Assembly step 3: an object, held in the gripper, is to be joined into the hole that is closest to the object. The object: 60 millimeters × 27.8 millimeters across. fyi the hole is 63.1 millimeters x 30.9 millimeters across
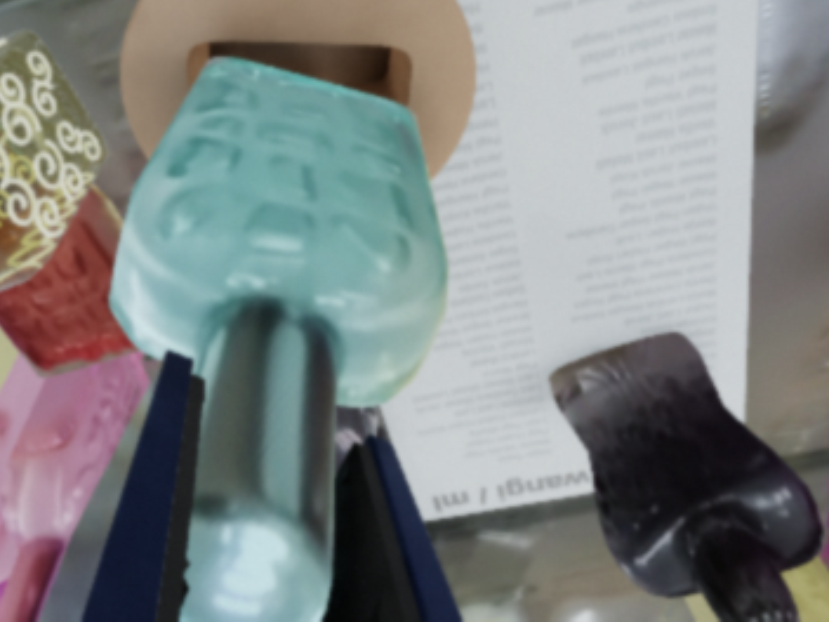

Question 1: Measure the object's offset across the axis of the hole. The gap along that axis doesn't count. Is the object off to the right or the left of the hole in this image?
The right

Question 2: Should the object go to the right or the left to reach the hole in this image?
The left

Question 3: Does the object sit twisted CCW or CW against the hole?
It sits twisted 14° CW.

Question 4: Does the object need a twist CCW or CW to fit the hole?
It needs a 14° twist CCW.

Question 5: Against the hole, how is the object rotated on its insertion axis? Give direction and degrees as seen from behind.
Clockwise 14°

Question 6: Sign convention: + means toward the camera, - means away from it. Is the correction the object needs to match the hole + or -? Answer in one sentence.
The correction is +.

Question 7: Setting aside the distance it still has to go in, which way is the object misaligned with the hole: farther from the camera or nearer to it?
Farther

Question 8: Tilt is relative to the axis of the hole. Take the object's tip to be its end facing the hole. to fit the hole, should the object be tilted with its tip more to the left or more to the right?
left

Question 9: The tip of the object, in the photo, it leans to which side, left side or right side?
right

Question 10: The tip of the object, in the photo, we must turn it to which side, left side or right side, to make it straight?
left
